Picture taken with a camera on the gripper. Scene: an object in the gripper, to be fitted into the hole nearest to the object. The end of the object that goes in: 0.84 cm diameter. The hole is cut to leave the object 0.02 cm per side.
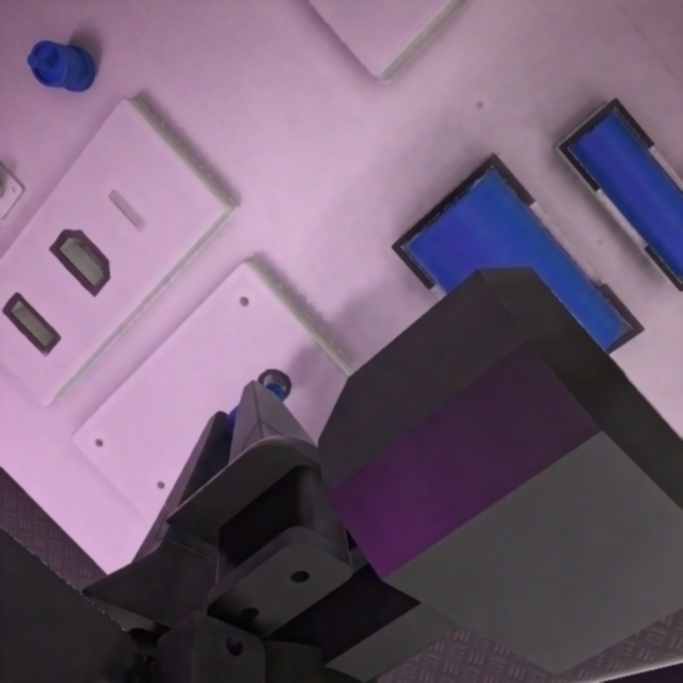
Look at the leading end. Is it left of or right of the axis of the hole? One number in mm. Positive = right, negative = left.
2.9
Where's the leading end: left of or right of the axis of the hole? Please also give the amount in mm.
2.9 mm right
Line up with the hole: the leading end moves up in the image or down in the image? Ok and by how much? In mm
0.4 mm down
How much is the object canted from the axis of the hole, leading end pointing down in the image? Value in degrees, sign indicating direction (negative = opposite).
1
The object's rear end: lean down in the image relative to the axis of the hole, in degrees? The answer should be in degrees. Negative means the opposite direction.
-1
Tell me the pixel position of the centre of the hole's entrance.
(274, 385)
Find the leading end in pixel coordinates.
(274, 394)
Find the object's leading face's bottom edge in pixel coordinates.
(274, 405)
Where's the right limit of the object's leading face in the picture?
(285, 395)
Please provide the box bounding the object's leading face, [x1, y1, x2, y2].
[262, 382, 285, 405]
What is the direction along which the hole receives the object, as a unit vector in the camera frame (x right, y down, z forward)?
[0.22, -0.30, 0.93]
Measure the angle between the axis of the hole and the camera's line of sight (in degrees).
29
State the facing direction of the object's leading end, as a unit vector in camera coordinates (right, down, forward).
[0.21, -0.27, 0.94]
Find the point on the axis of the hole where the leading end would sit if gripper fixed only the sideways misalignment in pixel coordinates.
(266, 394)
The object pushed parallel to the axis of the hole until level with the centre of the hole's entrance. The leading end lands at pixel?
(281, 385)
